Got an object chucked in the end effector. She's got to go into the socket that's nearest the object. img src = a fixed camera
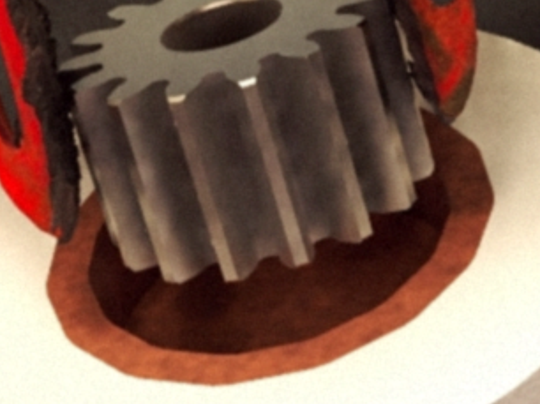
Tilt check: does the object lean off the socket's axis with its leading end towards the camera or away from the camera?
Towards

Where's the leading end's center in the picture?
(274, 200)

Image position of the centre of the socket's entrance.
(268, 230)

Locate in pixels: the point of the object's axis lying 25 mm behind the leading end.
(221, 25)

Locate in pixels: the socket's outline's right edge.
(446, 176)

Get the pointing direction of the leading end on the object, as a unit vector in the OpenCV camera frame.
[0.24, 0.89, 0.38]

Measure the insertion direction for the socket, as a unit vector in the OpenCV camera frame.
[0.20, 0.81, 0.55]

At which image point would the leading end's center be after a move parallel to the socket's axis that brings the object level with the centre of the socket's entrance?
(283, 230)

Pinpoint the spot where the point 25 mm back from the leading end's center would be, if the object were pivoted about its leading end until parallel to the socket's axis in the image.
(227, 41)

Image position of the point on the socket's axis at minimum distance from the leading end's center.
(259, 199)
